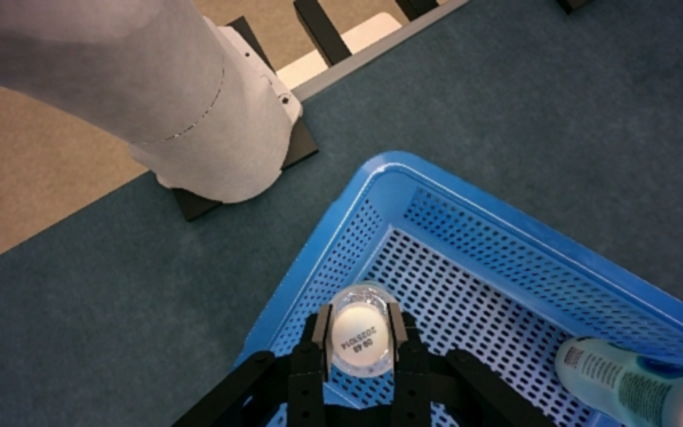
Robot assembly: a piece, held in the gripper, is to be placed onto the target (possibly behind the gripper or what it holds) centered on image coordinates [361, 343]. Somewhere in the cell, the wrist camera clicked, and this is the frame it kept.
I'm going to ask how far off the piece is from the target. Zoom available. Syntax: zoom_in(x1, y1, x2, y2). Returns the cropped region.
zoom_in(280, 250, 420, 390)
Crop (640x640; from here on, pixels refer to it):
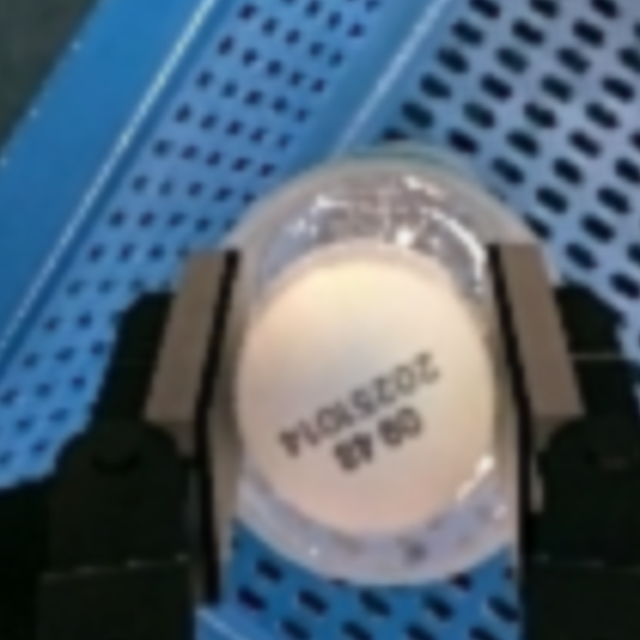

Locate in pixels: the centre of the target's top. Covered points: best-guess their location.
(372, 431)

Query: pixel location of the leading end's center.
(366, 370)

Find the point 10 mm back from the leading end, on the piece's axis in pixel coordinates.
(364, 386)

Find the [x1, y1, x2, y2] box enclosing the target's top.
[271, 324, 475, 540]

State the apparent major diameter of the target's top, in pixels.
217

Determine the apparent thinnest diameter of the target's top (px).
203

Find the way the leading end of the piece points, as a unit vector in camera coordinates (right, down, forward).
[0.08, 0.17, 0.98]

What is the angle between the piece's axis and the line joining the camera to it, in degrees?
10

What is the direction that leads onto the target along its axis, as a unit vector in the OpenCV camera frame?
[0.09, 0.17, 0.98]

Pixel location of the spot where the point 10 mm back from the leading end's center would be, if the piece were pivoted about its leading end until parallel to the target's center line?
(363, 386)

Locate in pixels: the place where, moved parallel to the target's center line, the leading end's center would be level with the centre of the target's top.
(367, 363)

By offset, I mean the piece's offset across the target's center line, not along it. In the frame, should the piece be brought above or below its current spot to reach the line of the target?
Below

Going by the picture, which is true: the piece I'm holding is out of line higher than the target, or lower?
higher
